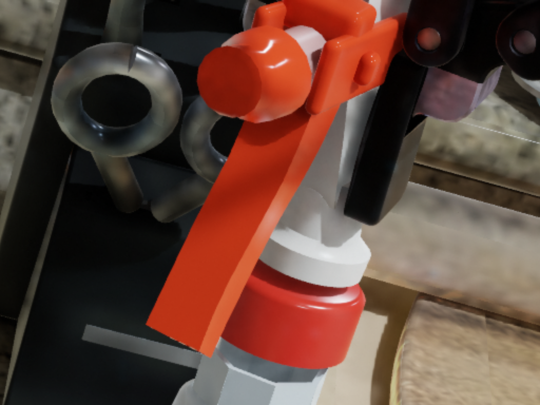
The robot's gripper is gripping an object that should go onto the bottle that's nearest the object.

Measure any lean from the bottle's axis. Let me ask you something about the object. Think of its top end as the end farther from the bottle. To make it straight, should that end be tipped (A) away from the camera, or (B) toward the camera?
B
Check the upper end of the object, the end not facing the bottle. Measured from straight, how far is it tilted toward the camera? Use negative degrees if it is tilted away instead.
-2°
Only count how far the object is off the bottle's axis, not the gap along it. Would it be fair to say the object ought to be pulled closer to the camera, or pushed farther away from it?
pulled
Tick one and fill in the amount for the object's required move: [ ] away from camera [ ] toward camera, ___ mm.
Toward camera, 4.6 mm
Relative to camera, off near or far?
Far
